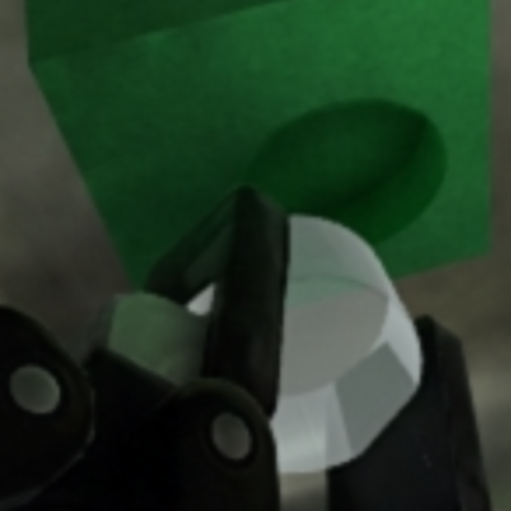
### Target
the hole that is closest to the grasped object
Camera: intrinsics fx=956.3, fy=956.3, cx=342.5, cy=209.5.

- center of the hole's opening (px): (343, 184)
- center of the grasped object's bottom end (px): (287, 310)
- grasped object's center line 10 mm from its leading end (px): (298, 348)
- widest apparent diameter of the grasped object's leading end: 210 px
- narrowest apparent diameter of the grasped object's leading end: 178 px
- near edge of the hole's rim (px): (322, 105)
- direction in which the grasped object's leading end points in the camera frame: [-0.21, -0.41, 0.89]
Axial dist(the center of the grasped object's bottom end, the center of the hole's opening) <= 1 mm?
no
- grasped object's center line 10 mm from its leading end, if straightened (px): (302, 368)
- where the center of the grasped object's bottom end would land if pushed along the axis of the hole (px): (261, 216)
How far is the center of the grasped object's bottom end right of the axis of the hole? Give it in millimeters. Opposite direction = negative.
-13.4
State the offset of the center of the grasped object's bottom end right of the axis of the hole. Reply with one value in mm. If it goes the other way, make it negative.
-13.4
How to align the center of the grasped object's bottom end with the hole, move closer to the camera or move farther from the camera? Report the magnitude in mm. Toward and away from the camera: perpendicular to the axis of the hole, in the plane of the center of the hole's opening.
1.5 mm closer
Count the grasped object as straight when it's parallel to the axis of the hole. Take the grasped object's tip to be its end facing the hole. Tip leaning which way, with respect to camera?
Away from the camera.
